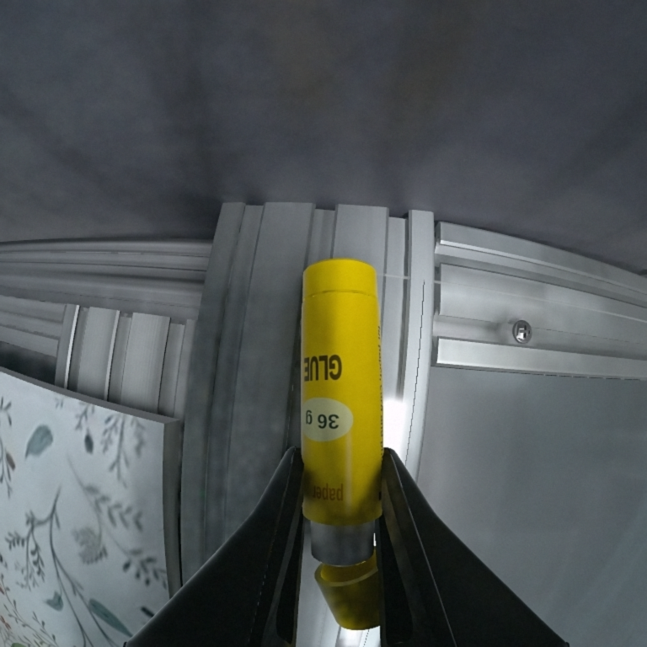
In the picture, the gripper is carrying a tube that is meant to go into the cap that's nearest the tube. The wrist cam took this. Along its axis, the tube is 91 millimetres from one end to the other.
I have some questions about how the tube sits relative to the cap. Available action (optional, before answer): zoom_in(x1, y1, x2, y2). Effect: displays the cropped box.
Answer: zoom_in(120, 247, 520, 647)
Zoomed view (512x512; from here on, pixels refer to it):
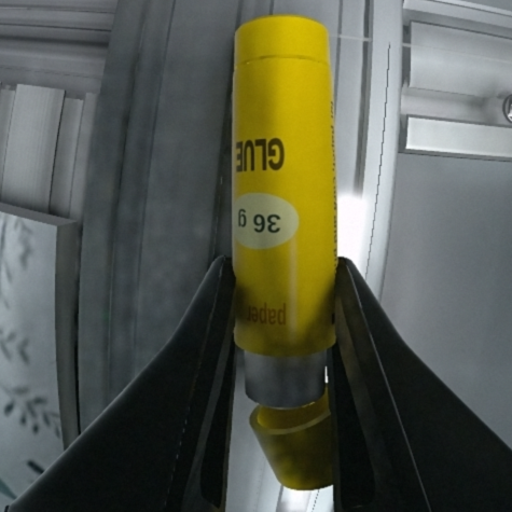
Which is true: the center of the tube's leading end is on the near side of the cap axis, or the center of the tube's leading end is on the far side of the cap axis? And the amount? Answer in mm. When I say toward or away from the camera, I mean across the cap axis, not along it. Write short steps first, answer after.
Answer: Leading end at [285, 393], cap at [295, 406]
Gap along the axis ≈ 7.9 mm
Pushed straight in, it lands at [295, 416]
Its miss has a component of 9.5 px to the near side
Scale that way ≈ 1.78 px/mm
Offset = 9.5 / 1.78 = 5.3 mm
Answer: Near side, 5.3 mm
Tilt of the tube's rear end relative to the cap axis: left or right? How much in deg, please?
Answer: Right, 19°
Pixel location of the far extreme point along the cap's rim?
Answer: [288, 391]
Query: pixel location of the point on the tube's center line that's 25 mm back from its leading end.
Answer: [285, 301]
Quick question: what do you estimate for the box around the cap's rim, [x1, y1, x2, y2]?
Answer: [257, 385, 334, 429]
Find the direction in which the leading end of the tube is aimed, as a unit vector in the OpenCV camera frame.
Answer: [0.01, 0.97, -0.24]
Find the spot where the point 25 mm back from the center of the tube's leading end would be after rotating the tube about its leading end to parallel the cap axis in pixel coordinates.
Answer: [250, 307]
